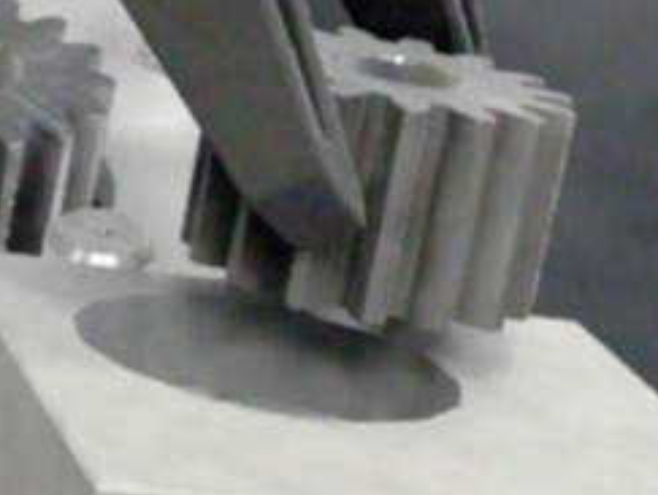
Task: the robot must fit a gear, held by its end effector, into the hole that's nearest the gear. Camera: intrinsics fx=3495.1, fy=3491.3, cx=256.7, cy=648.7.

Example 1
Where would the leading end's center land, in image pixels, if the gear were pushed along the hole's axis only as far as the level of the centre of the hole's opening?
[342, 337]
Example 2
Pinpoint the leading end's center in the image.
[355, 276]
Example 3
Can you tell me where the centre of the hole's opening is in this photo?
[268, 356]
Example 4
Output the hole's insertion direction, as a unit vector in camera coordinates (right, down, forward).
[-0.19, 0.92, 0.34]
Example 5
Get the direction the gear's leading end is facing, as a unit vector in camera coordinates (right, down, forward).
[-0.19, 0.92, 0.35]
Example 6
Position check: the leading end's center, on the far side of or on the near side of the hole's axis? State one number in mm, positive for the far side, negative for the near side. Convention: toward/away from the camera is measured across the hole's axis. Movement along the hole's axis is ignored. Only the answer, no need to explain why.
15
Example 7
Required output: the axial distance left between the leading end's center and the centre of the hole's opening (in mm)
8
